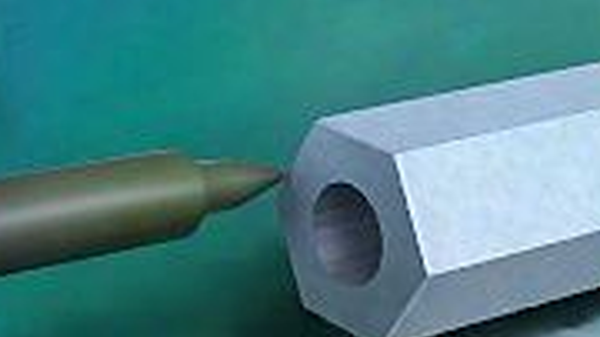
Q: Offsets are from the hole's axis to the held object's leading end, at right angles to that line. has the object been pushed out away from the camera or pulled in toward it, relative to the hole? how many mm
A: pushed out away from the camera, 5 mm

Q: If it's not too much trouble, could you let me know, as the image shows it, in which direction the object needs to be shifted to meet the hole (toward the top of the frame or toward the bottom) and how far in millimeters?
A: Toward the bottom of the frame, 7 mm

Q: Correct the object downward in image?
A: Yes

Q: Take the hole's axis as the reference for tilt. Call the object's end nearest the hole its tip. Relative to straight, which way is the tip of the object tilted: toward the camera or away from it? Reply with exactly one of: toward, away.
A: away

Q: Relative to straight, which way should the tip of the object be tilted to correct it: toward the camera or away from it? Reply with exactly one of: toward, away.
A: toward
